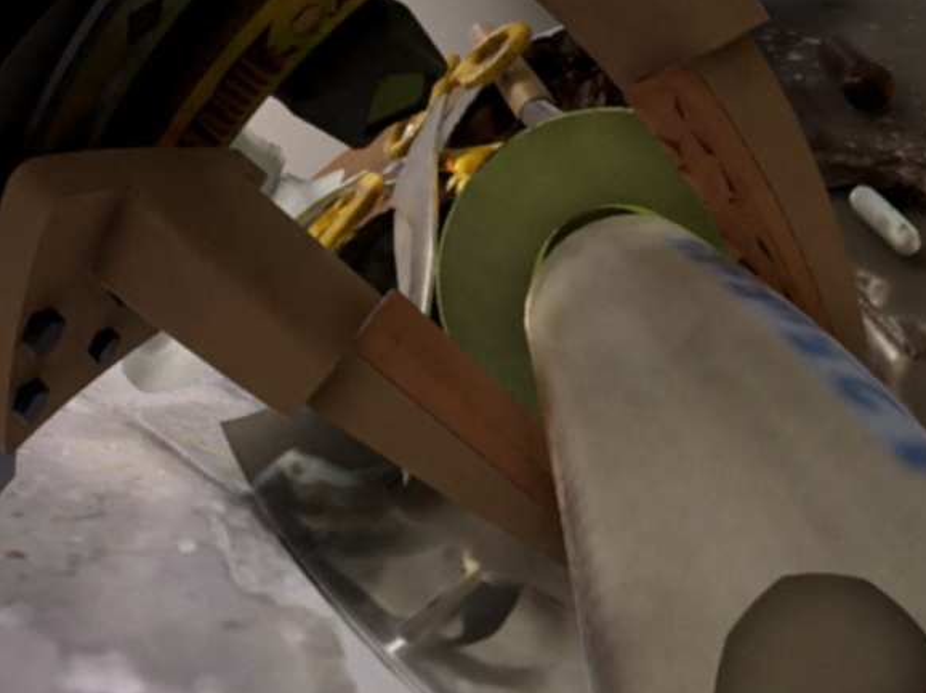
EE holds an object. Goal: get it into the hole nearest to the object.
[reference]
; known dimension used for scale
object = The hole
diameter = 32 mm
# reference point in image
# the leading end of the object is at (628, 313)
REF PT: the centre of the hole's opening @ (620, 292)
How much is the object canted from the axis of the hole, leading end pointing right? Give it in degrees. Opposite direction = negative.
-10

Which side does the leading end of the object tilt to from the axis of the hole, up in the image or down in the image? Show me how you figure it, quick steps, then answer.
Leading end at (628, 313)
30 mm back along its center line: (707, 453)
If it were straight, that would be at (666, 395)
The difference has a component of 59.0 px down in the image
At about 10.47 px/mm, that's 59.0 / 10.47 = 5.6 mm
Its tail end leans asin(5.6 / 30) = 11° that way, so its leading end points up in the image
=> up

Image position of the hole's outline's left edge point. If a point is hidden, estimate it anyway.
(530, 287)

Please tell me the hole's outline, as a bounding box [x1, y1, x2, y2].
[531, 205, 706, 375]

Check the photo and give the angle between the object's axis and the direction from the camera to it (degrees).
29

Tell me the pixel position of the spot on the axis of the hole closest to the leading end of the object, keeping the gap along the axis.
(631, 312)

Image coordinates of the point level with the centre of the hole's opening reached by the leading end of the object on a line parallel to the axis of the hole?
(618, 294)

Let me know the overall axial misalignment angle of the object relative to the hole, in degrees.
15
